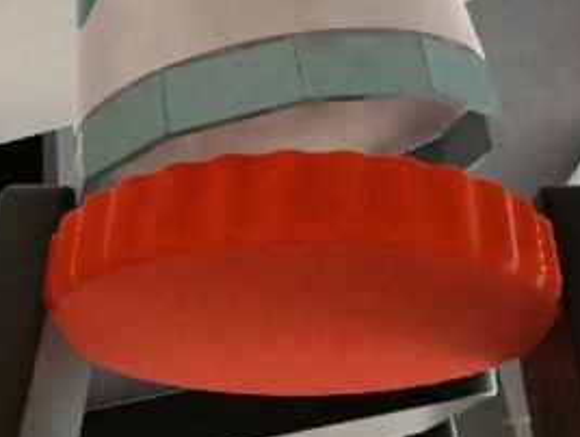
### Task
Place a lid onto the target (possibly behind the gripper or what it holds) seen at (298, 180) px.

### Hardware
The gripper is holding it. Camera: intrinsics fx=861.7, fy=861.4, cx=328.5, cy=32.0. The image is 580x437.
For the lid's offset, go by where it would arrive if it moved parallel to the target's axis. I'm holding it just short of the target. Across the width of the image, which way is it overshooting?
To the left.

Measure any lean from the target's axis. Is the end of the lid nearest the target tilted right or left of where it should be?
right

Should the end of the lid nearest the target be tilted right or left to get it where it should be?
left

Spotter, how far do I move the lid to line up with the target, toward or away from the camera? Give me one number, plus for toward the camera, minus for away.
+3 mm

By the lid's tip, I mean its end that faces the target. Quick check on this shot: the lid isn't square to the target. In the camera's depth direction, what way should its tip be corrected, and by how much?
Toward the camera, 10°
